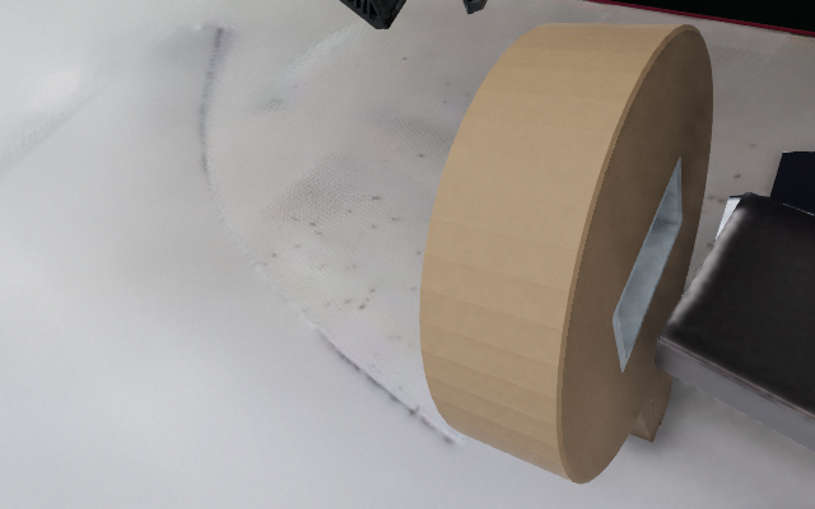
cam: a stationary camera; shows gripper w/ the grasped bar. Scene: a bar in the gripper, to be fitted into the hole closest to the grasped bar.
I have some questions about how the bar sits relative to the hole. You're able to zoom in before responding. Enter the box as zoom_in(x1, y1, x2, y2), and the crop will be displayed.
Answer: zoom_in(485, 130, 815, 460)
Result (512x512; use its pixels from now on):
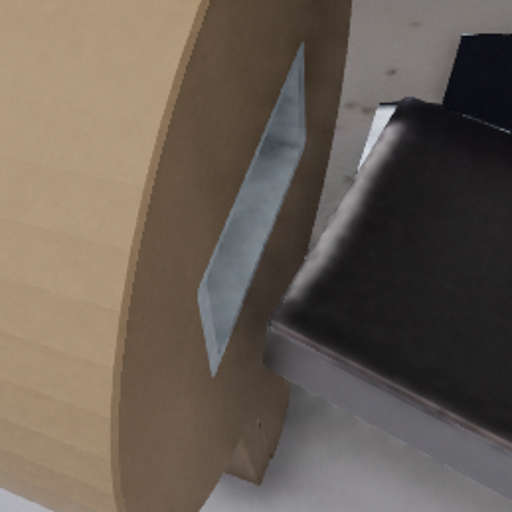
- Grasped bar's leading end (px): (329, 233)
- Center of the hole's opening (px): (258, 209)
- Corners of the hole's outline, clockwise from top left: (297, 60), (299, 152), (218, 357), (205, 280)
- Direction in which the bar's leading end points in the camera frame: [-0.76, -0.43, 0.48]
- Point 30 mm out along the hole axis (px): (476, 256)
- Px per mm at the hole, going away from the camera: 1.4
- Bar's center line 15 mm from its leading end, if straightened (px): (441, 258)
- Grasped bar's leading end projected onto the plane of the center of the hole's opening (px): (255, 217)
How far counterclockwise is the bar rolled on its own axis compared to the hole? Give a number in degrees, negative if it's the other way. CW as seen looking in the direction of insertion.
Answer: 10
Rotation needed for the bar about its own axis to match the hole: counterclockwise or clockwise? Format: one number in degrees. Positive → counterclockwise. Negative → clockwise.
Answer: -10
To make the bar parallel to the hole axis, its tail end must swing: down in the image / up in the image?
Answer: Up
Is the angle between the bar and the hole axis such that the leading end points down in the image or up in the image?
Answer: Up
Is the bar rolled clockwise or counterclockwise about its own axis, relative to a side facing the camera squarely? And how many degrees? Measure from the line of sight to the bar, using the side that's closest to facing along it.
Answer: Clockwise, 22 degrees
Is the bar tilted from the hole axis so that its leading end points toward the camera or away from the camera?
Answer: Toward
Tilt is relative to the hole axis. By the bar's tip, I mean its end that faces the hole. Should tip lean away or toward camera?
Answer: away
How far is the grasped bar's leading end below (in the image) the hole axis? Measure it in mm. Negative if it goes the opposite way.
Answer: 1.4
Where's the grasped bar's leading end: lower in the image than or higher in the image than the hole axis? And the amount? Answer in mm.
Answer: Lower, 1.4 mm
